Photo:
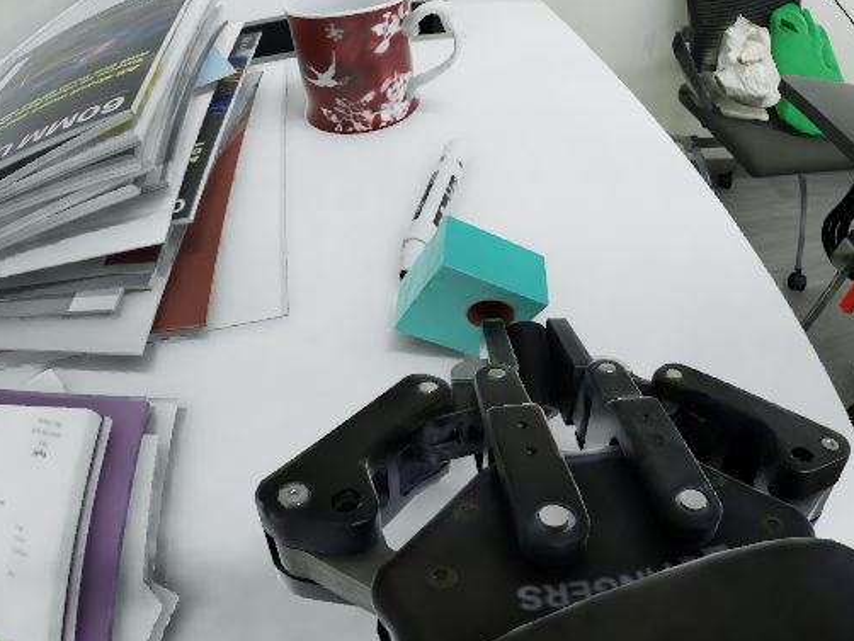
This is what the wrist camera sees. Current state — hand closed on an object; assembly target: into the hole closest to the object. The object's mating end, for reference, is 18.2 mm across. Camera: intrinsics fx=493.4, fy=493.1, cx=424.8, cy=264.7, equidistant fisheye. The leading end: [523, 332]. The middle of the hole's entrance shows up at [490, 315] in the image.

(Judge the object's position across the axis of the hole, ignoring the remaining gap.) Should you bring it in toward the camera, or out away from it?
Out away from it
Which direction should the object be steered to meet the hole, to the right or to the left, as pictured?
It should be steered to the left.
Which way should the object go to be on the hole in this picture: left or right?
left
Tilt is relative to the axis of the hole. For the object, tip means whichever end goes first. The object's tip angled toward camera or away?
toward
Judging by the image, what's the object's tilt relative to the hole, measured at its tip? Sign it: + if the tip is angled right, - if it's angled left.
-5°
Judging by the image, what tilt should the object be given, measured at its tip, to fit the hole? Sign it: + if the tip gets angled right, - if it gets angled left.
5°
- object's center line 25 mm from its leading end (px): [531, 395]
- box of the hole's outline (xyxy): [466, 300, 515, 329]
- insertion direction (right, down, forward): [0.09, -0.74, 0.67]
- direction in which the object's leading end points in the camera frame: [-0.01, -0.78, 0.62]
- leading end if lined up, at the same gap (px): [490, 340]
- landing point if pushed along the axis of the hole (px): [522, 306]
